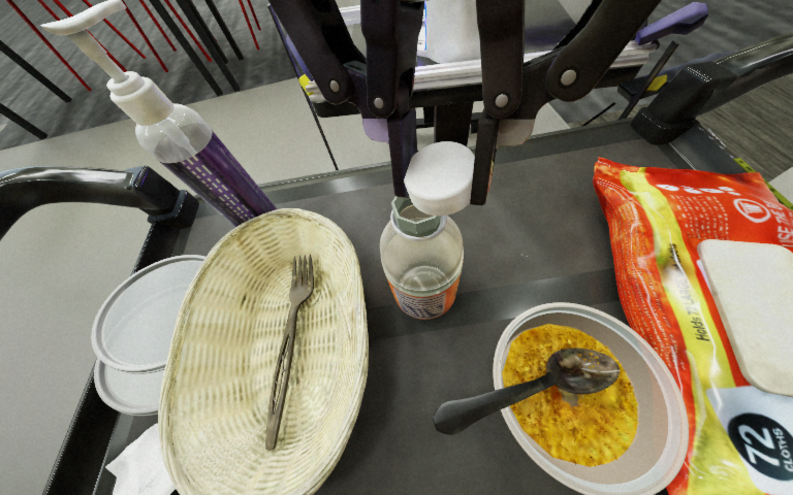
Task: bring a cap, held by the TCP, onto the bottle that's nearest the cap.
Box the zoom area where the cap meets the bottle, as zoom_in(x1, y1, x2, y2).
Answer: zoom_in(380, 110, 550, 280)
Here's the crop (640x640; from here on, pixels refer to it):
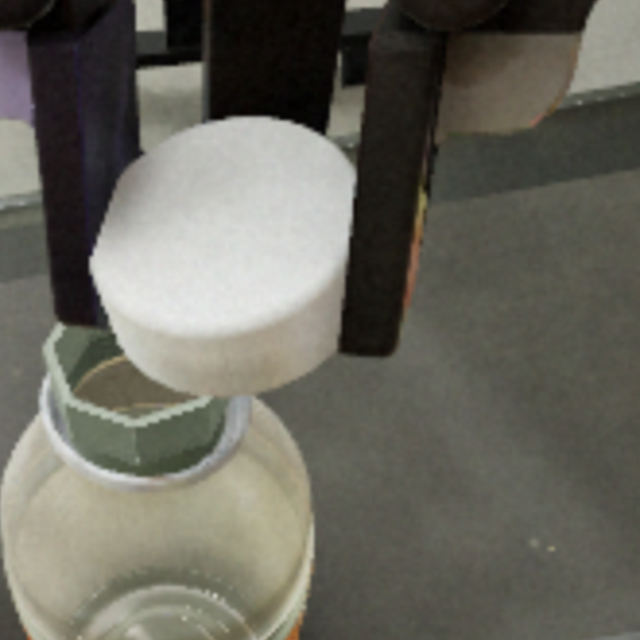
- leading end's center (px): (235, 288)
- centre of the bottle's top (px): (140, 346)
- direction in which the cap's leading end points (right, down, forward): [0.29, 0.41, 0.86]
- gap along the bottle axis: 12.8 mm
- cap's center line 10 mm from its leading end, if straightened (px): (239, 234)
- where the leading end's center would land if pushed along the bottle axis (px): (231, 348)

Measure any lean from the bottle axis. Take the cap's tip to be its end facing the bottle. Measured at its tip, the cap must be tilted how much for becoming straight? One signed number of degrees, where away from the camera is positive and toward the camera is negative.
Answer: -3.9°

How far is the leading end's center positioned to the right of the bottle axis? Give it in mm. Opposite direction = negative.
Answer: 13.3

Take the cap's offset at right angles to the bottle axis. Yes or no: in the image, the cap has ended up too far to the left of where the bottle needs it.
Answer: No

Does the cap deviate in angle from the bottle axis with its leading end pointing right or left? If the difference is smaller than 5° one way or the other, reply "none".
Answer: right

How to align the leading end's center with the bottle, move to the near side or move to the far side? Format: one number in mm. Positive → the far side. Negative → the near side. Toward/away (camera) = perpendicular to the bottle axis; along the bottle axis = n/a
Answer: 0.8
